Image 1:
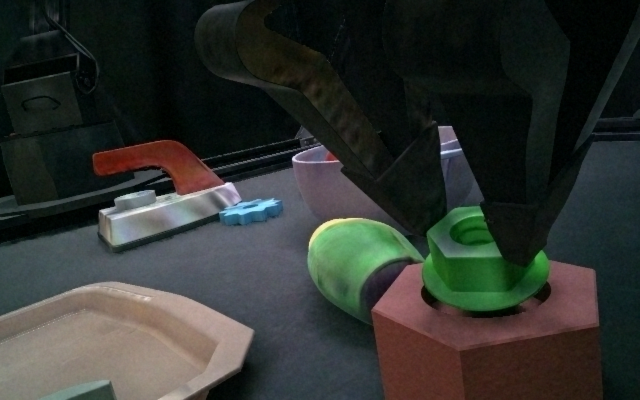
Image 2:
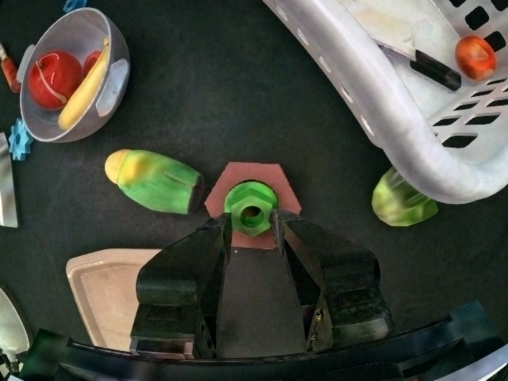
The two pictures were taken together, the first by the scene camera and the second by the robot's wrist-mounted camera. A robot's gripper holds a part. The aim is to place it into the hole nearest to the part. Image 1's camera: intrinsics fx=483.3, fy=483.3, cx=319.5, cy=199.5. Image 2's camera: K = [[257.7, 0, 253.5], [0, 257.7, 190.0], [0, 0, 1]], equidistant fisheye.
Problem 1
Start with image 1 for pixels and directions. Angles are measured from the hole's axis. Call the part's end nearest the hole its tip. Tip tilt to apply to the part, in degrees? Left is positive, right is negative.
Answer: +2°

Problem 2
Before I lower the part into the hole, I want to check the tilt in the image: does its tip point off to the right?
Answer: Yes

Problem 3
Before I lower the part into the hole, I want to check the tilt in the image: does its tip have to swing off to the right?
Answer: No

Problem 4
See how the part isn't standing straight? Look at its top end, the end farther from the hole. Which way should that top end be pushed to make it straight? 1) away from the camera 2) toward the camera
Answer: 1

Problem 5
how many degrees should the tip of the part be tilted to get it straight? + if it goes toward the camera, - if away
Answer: +17°

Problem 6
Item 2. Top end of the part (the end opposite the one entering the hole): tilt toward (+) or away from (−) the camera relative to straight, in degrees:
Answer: 17°
